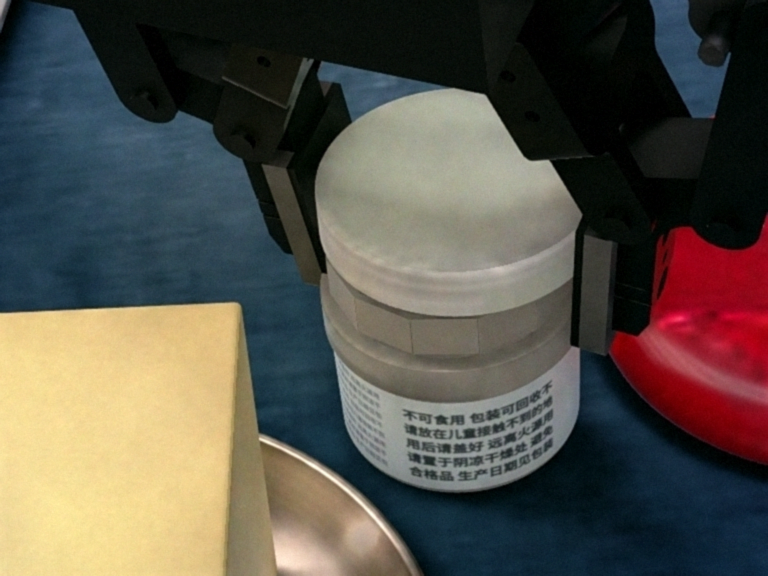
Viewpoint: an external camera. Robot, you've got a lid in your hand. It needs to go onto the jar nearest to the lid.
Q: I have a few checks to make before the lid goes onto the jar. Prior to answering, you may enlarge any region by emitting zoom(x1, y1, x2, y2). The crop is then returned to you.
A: zoom(260, 30, 690, 460)
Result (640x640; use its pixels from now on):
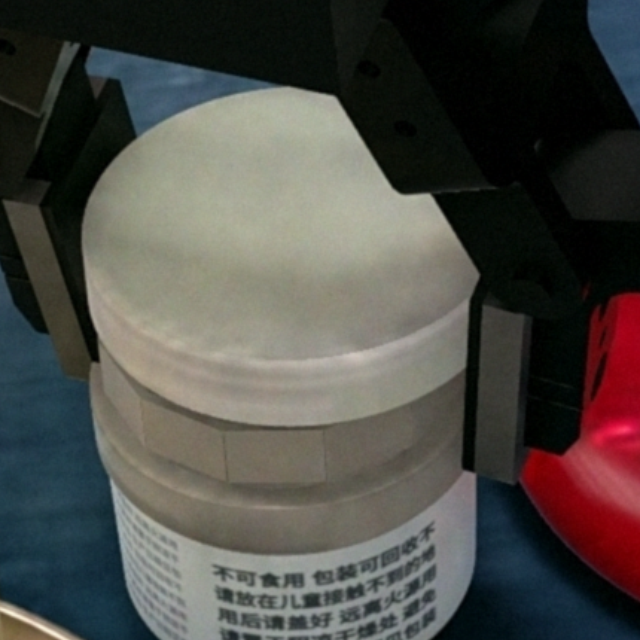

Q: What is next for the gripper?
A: Shift the lid 2.4 mm left. Then guide it straight on.

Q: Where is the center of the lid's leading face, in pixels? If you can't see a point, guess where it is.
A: x=298, y=281

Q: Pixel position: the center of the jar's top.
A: x=281, y=304

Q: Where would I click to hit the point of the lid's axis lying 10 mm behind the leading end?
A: x=295, y=220

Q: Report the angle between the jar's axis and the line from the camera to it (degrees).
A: 48

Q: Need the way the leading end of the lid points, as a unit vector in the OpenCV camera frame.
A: [0.06, 0.73, 0.68]

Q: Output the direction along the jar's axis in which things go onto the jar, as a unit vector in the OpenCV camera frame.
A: [0.08, 0.72, 0.69]

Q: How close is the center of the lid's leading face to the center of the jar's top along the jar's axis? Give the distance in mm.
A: 3.0 mm

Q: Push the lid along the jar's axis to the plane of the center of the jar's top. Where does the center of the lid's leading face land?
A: x=300, y=300
